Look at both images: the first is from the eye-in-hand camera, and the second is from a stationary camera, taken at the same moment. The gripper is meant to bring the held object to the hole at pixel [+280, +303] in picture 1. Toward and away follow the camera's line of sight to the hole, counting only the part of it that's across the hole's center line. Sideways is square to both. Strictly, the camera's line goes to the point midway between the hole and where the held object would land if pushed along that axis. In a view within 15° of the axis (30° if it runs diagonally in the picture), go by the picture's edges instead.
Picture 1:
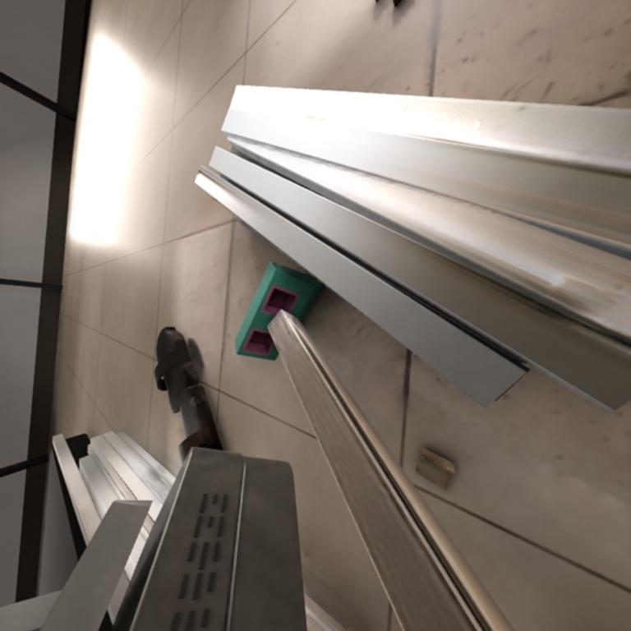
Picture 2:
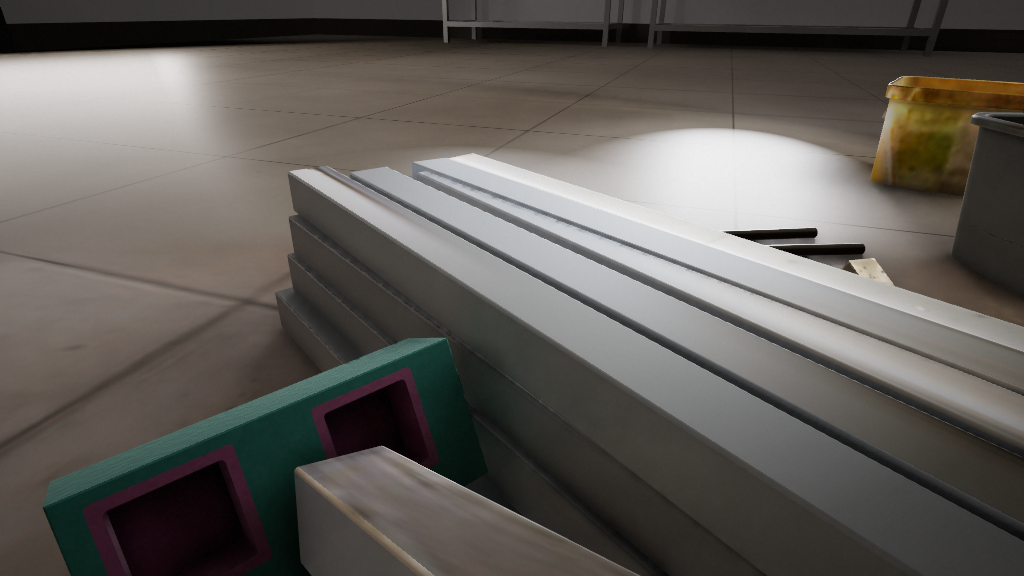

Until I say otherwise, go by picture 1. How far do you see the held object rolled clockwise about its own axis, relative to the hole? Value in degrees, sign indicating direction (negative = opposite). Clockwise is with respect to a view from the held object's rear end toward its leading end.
13
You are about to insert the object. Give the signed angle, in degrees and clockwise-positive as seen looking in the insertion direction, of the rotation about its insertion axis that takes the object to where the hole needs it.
-13°
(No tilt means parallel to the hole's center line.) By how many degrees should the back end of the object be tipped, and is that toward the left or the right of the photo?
2°, toward the left.
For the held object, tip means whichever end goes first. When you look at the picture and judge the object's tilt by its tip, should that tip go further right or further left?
The tip should go further right.
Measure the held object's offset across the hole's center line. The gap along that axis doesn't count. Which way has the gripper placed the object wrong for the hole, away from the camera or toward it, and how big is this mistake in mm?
Away from the camera, 16.3 mm.
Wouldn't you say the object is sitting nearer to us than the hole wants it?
No
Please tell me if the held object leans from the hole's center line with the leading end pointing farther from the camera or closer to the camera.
closer
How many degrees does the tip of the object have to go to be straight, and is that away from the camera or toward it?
3°, away from the camera
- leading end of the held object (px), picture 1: (283,322)
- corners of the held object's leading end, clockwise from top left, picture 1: (281,308), (298,319), (284,335), (266,326)
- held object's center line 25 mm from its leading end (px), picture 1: (291,338)
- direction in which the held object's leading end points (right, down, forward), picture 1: [-0.42, -0.50, 0.76]
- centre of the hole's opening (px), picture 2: (379,437)
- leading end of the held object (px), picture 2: (344,502)
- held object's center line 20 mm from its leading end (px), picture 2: (379,530)
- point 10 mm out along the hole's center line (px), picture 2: (395,442)
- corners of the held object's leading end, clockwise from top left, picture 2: (293,467), (384,444), (390,533), (300,565)
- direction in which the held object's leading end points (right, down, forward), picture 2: [-0.61, 0.01, 0.79]
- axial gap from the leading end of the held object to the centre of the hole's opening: 7.7 mm
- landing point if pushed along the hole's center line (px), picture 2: (333,495)
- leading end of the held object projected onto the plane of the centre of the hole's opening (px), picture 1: (281,318)
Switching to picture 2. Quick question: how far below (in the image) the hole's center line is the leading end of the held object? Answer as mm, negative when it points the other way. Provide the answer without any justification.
17.2
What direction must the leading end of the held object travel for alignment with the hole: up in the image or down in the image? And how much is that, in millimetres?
17.2 mm up
